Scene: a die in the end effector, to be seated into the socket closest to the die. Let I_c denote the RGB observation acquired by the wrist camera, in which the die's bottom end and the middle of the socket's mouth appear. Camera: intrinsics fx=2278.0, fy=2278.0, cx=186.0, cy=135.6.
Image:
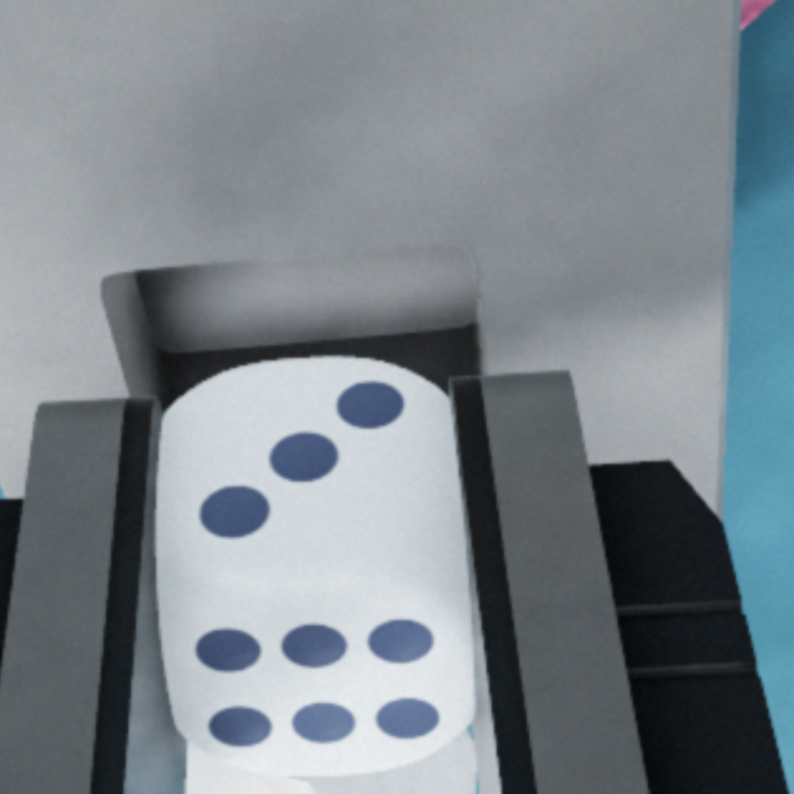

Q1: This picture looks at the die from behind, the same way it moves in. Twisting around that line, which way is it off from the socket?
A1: Clockwise.
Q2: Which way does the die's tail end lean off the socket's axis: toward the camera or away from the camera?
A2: toward
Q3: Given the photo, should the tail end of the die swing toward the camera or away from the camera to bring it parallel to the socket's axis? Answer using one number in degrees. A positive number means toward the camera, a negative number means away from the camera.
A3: -10.9
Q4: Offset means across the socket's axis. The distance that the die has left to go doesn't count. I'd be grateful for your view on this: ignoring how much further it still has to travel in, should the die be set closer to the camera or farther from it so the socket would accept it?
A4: farther
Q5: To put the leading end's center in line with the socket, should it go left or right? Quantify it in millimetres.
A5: 0.2 mm left
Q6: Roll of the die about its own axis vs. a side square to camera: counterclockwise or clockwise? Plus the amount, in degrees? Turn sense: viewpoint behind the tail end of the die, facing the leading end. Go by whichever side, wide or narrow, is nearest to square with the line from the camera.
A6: 2.4 deg counterclockwise
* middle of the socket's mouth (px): (304, 368)
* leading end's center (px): (310, 453)
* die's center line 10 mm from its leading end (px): (317, 577)
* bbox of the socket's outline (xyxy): [93, 238, 495, 481]
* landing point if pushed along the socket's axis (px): (305, 340)
